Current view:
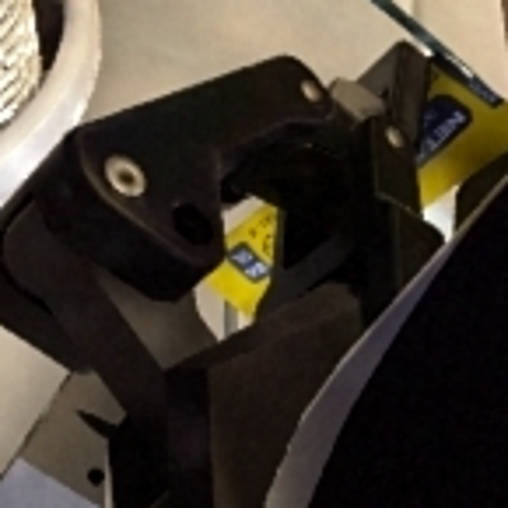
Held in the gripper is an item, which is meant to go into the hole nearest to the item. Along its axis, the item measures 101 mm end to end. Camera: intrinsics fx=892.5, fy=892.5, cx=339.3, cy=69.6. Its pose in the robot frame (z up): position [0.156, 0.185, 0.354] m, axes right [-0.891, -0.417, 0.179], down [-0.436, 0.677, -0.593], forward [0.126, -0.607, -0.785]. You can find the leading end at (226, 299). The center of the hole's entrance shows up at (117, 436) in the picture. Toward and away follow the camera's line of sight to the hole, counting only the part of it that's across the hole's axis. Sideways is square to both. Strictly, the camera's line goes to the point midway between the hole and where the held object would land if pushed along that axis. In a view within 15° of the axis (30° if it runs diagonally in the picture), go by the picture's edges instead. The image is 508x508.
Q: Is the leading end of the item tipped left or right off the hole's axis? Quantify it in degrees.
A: Left, 9°
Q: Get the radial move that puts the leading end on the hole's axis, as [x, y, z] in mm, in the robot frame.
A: [-0.1, 1.8, 0.9]
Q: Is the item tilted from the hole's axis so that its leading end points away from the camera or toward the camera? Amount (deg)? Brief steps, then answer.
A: If it were straight, the item would be seen about 48° from end-on
It's seen about 47° from end-on
Its tail end leans 48 - 47 = 1° toward the camera, so its leading end points away from the camera
Answer: Away, 1°
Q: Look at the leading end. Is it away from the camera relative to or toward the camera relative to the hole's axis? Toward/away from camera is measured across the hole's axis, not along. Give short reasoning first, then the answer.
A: Leading end at (226, 299), hole at (117, 436)
Gap along the axis ≈ 67.8 mm
Pushed straight in, it lands at (120, 431)
Its miss has a component of 5.5 px away from the camera
Scale that way ≈ 2.83 px/mm
Offset = 5.5 / 2.83 = 1.9 mm
Answer: Away
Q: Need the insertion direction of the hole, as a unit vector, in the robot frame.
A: [0.23, 0.44, -0.87]
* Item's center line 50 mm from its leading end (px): (345, 204)
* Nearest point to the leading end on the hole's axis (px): (224, 303)
